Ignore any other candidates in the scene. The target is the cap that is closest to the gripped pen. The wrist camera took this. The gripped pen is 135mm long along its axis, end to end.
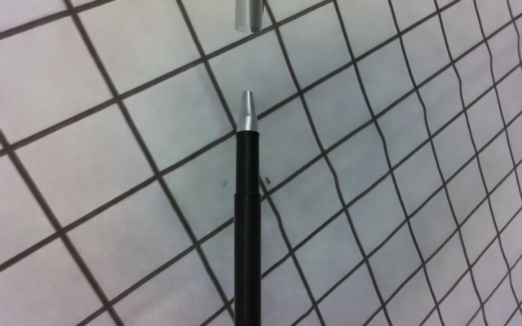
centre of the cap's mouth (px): (248, 29)
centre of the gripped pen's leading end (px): (247, 92)
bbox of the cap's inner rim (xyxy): [235, 25, 261, 32]
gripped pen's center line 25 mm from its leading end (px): (247, 160)
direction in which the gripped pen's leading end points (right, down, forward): [-0.01, -0.98, 0.19]
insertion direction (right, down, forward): [0.02, -1.00, -0.03]
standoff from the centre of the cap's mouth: 21.9 mm
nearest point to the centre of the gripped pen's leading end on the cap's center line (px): (247, 91)

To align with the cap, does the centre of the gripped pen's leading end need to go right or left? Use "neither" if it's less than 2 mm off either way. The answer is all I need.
neither

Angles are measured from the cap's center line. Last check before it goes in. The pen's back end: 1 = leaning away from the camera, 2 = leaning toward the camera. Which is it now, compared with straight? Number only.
2

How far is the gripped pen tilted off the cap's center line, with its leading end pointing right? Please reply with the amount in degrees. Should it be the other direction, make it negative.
-0.9

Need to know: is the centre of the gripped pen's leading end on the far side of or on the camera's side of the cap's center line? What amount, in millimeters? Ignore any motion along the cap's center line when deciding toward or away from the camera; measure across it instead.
1.6 mm to the far side

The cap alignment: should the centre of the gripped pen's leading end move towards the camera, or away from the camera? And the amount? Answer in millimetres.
1.6 mm towards
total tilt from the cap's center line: 12.5 deg
